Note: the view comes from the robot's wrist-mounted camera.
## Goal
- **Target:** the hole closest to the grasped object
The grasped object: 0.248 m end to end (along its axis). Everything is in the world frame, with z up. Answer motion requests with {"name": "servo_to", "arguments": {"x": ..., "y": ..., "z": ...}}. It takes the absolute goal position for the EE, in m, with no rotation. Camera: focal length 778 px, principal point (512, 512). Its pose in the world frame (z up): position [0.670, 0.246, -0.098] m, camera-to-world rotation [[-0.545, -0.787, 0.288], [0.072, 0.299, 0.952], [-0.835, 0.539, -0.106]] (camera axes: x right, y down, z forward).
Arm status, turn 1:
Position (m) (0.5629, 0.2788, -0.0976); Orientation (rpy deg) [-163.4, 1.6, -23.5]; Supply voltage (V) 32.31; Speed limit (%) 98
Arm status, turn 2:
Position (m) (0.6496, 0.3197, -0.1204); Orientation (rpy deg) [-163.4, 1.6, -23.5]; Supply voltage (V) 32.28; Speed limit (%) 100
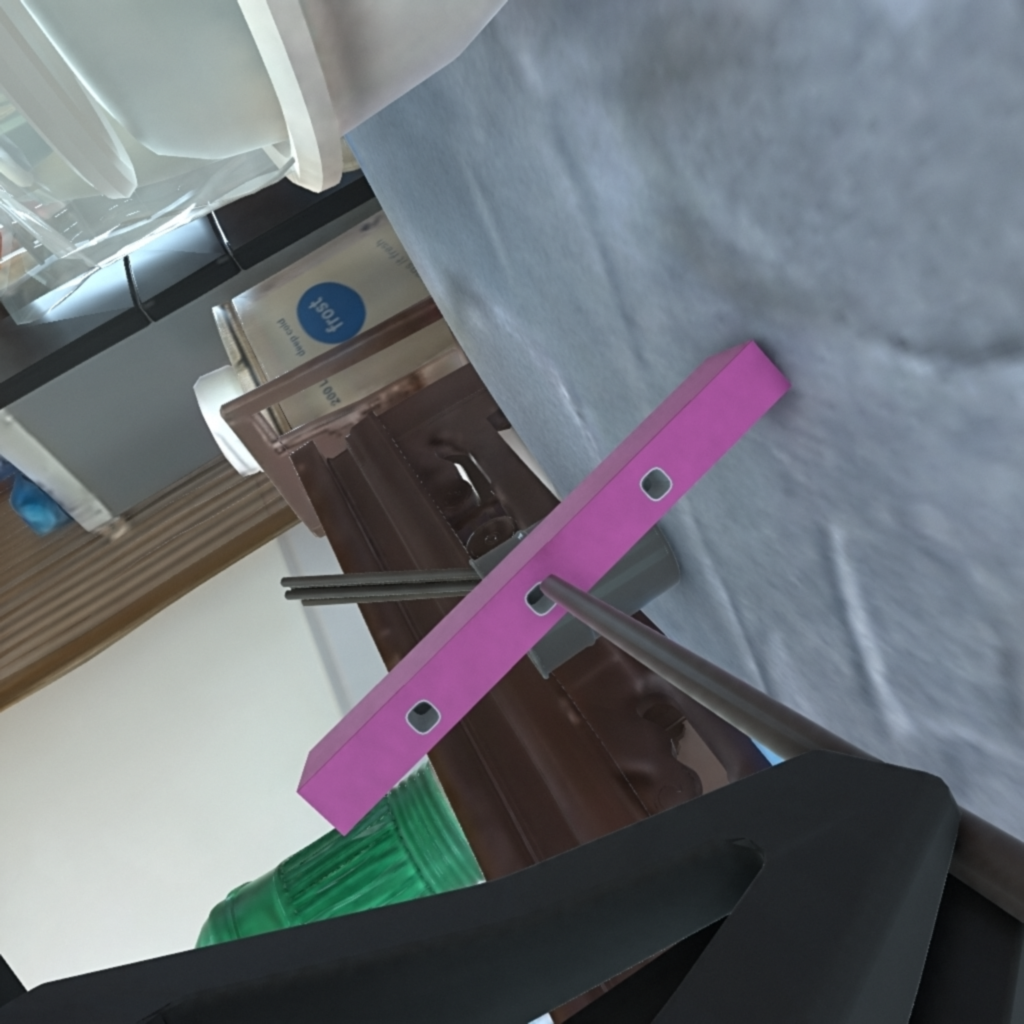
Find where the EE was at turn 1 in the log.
(0.5629, 0.2788, -0.0976)
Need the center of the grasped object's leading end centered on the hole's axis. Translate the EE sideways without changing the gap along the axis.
{"name": "servo_to", "arguments": {"x": 0.6465, "y": 0.3210, "z": -0.1171}}
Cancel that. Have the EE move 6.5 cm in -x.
{"name": "servo_to", "arguments": {"x": 0.5846, "y": 0.3197, "z": -0.1204}}
